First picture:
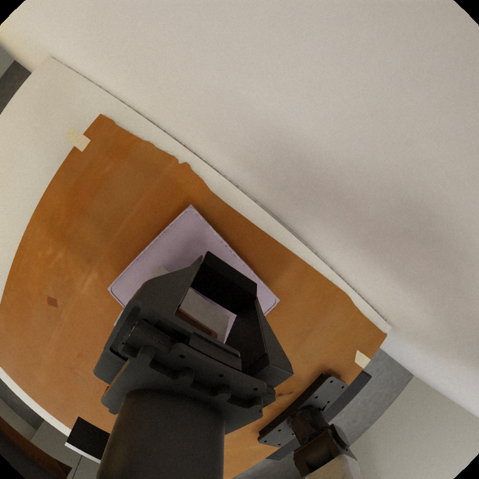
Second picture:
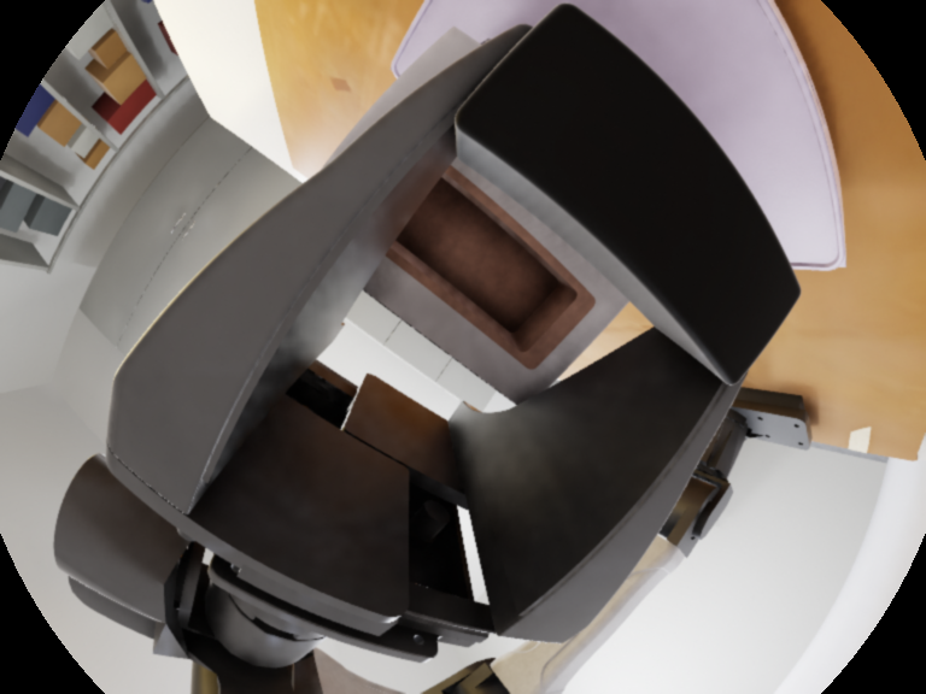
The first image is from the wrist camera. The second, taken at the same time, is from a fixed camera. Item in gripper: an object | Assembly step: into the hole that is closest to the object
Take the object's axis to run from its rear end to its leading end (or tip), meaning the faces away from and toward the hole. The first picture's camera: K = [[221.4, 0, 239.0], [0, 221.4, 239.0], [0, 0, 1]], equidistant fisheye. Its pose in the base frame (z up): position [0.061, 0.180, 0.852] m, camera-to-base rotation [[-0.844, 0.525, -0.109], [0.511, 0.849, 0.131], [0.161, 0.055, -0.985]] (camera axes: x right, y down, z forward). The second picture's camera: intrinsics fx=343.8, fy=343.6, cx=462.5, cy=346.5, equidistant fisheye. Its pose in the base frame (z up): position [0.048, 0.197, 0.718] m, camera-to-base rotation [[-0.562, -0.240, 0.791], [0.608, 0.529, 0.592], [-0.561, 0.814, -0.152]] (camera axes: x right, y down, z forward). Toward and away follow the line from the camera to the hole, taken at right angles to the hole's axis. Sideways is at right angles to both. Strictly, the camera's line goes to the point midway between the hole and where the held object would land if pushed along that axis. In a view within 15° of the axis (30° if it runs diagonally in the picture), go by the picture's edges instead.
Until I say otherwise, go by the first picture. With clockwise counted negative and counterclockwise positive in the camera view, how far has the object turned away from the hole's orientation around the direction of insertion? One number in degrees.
+4.2°
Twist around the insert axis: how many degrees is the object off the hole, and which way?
4.2°, counterclockwise
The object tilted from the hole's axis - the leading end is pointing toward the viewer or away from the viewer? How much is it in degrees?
away, 3.2 degrees
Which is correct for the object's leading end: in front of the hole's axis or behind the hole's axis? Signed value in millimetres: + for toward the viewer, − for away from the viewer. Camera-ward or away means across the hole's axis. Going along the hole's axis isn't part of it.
-23.8
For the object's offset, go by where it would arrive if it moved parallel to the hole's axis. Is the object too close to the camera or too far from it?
Too far
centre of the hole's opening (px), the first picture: (183, 324)
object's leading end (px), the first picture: (214, 293)
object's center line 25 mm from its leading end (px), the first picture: (231, 275)
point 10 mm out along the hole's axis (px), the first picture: (189, 318)
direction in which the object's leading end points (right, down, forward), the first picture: [-0.61, 0.68, 0.40]
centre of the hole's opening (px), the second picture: (478, 259)
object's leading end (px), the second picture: (604, 205)
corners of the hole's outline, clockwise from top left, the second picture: (423, 156), (579, 294), (523, 354), (365, 228)
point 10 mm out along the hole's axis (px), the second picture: (483, 266)
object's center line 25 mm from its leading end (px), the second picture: (689, 213)
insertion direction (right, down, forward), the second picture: [-0.06, -0.38, 0.92]
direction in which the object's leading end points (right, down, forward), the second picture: [-0.01, -0.40, 0.92]
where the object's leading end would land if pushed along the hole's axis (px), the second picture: (555, 205)
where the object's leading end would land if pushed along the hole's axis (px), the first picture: (196, 310)
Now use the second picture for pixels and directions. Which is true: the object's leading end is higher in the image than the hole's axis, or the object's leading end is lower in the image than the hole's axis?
higher
